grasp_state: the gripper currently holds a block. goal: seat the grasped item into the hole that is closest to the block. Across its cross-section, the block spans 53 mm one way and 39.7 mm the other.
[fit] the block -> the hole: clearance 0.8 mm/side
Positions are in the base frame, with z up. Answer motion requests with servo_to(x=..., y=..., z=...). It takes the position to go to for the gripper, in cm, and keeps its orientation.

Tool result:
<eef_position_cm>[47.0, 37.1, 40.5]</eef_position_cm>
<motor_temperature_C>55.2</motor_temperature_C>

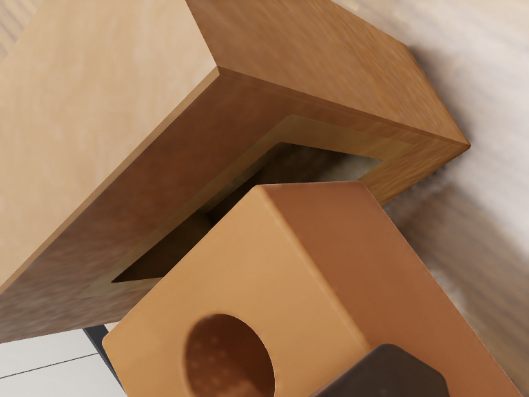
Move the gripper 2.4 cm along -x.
servo_to(x=44.6, y=37.1, z=40.5)
